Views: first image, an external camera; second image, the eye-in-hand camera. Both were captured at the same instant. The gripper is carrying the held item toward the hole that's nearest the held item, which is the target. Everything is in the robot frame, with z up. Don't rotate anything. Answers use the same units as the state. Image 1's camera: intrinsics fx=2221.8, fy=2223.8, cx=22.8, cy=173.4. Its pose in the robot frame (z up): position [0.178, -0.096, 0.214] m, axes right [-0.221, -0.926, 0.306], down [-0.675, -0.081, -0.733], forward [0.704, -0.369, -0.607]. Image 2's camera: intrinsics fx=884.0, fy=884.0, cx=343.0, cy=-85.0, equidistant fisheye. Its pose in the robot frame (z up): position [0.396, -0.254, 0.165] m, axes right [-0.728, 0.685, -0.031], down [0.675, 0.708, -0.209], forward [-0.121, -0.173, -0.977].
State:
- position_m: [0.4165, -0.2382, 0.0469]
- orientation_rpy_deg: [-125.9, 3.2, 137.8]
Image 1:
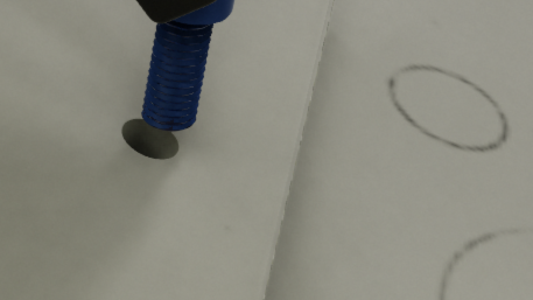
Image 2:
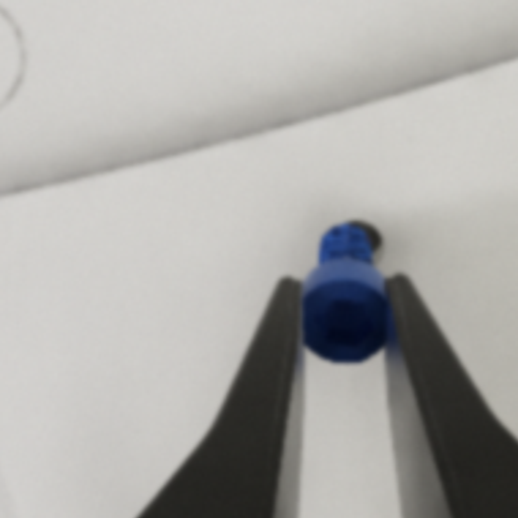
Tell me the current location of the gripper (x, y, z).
[0.4165, -0.2382, 0.0469]

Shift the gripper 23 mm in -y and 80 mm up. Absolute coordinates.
[0.4165, -0.2612, 0.1269]

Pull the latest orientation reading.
[-125.9, 3.2, 137.8]
